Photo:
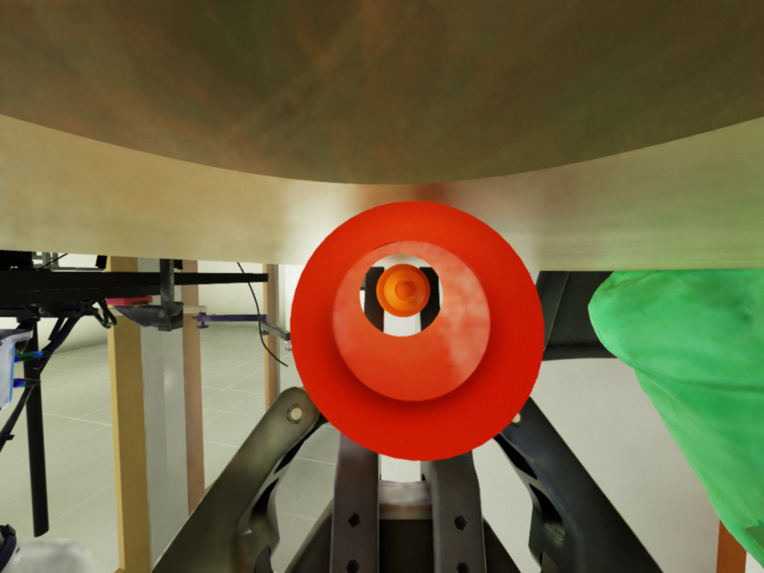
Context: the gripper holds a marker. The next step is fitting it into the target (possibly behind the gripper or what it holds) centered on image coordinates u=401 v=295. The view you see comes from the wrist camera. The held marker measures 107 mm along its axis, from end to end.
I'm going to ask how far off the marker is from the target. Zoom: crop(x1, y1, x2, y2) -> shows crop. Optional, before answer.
crop(320, 200, 530, 410)
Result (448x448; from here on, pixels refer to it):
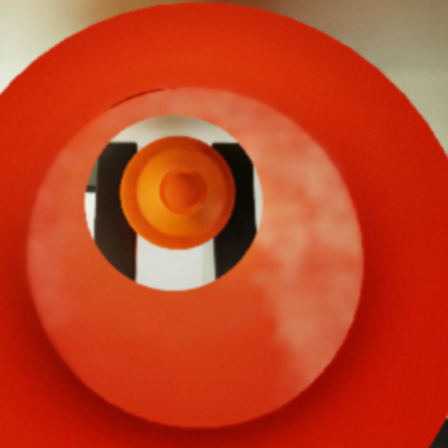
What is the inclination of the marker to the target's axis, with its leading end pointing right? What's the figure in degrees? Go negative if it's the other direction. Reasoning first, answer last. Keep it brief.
Leading end at (185, 190)
50 mm back along its center line: (170, 195)
If it were straight, that would be at (173, 177)
The difference has a component of 3.3 px left
At about 4.89 px/mm, that's 3.3 / 4.89 = 0.7 mm
Its rear end leans asin(0.7 / 50) = 1° that way, so its leading end points right
=> 1
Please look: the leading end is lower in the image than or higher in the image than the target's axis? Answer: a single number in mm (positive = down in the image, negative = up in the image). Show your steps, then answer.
Leading end at (185, 190), target at (172, 203)
Gap along the axis ≈ 25.0 mm
Pushed straight in, it lands at (203, 207)
Its miss has a component of 4.8 px down in the image
Scale that way ≈ 14.34 px/mm
Offset = 4.8 / 14.34 = 0.3 mm
=> 0.3
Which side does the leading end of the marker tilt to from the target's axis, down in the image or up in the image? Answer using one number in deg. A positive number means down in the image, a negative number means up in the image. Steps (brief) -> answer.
Leading end at (185, 190)
50 mm back along its center line: (170, 195)
If it were straight, that would be at (173, 177)
The difference has a component of 17.5 px down in the image
At about 4.86 px/mm, that's 17.5 / 4.86 = 3.6 mm
Its rear end leans asin(3.6 / 50) = 4° that way, so its leading end points up in the image
=> -4
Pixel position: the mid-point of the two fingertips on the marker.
(170, 165)
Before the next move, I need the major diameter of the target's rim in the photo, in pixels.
177
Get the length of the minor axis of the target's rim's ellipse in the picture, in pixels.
173
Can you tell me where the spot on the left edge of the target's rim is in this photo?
(85, 202)
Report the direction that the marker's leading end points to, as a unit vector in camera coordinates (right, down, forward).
[-0.03, -0.03, -1.00]
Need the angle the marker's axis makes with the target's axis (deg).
4
